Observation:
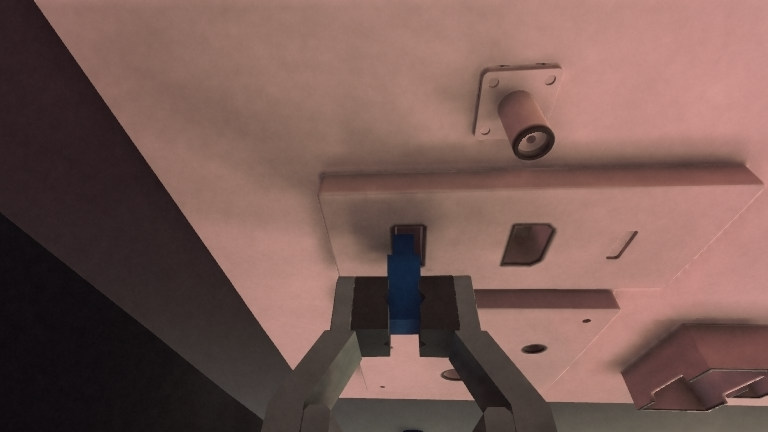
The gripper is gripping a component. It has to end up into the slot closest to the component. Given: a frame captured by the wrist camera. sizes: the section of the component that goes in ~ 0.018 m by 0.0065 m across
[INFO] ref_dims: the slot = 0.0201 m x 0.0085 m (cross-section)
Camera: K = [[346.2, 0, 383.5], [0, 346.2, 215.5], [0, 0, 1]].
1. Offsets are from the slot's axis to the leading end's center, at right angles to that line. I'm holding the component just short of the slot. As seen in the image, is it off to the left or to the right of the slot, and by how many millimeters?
To the left, 1.7 mm
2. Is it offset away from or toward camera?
Away
